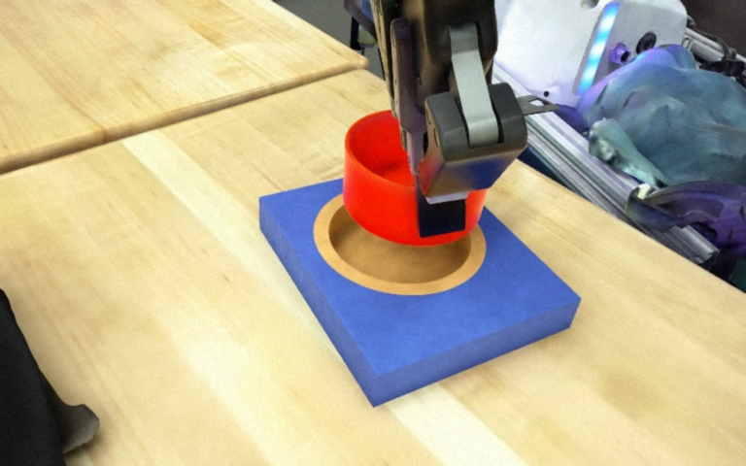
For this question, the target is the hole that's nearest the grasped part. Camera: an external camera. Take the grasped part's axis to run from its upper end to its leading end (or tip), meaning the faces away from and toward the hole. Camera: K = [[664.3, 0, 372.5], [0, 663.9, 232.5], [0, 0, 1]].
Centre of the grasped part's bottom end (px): (411, 204)
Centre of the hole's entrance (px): (400, 234)
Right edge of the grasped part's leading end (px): (478, 215)
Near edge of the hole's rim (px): (392, 282)
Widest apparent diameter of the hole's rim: 143 px
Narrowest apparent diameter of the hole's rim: 89 px
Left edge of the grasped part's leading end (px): (344, 193)
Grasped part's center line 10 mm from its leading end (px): (413, 188)
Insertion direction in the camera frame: [-0.09, 0.77, 0.63]
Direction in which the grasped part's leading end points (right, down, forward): [-0.10, 0.77, 0.63]
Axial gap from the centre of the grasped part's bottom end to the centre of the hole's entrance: 10.4 mm
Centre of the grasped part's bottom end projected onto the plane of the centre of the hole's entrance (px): (408, 220)
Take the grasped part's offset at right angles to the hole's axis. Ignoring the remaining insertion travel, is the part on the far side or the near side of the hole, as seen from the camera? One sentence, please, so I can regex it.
It is on the far side.
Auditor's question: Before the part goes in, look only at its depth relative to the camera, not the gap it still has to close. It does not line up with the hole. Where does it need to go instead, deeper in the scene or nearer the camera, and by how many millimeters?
Nearer the camera, 12.6 mm
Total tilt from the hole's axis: 1°
